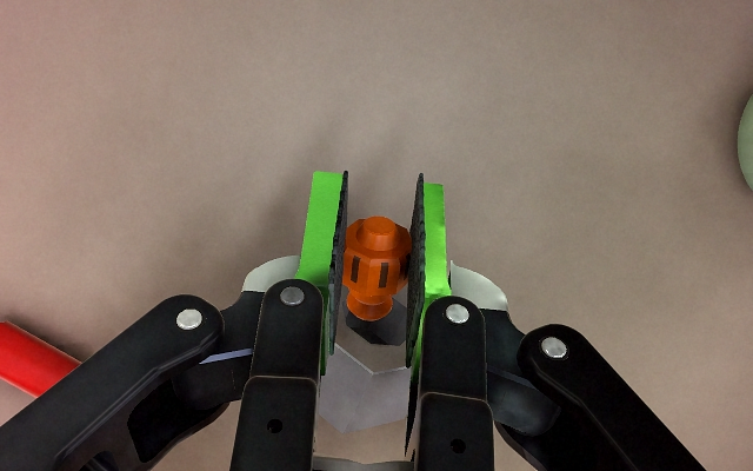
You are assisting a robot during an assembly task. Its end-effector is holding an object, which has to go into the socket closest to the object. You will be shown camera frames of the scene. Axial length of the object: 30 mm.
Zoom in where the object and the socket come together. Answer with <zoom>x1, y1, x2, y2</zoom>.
<zoom>230, 180, 460, 410</zoom>
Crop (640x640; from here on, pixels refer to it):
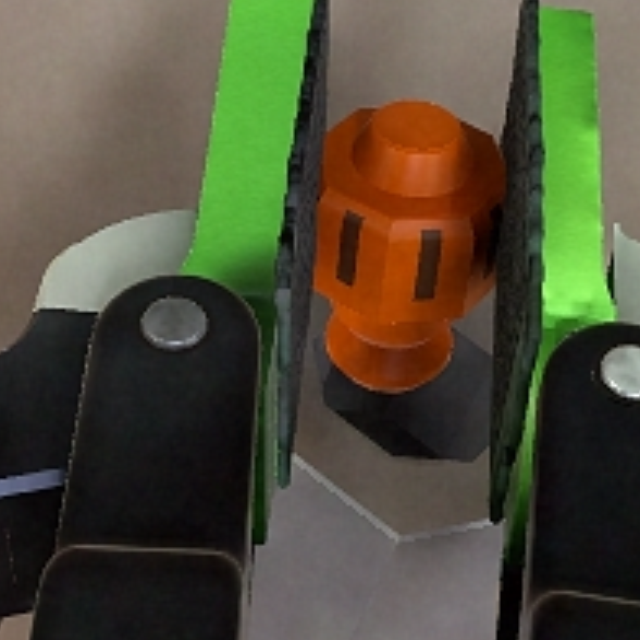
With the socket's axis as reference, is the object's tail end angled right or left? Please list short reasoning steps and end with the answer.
Leading end at (386, 360)
30 mm back along its center line: (416, 124)
If it were straight, that would be at (486, 139)
The difference has a component of 69.4 px left
At about 10.76 px/mm, that's 69.4 / 10.76 = 6.4 mm
Its tail end leans asin(6.4 / 30) = 12° that way, so its leading end points right
So: Left
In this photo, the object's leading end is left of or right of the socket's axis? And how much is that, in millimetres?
3.5 mm left
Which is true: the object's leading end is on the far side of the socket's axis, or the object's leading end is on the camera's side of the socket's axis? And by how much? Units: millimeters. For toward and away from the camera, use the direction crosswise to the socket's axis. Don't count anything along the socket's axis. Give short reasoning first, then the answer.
Leading end at (386, 360), socket at (413, 380)
Gap along the axis ≈ 9.7 mm
Pushed straight in, it lands at (358, 422)
Its miss has a component of 61.2 px towards the camera
Scale that way ≈ 6.35 px/mm
Offset = 61.2 / 6.35 = 9.6 mm
So: 9.6 mm to the camera's side
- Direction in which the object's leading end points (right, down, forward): [-0.10, 0.80, 0.59]
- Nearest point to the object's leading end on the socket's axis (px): (441, 319)
